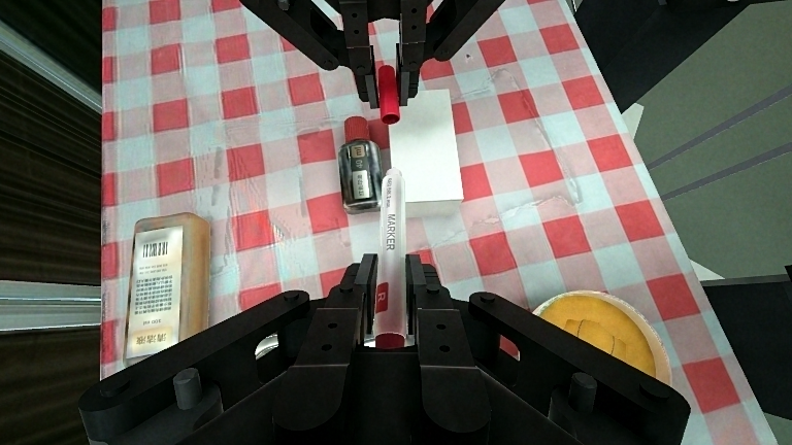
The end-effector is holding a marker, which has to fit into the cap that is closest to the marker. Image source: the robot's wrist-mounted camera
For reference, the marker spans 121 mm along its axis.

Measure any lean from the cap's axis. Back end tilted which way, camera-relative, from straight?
Toward the camera.
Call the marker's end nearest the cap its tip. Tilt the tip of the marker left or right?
Left
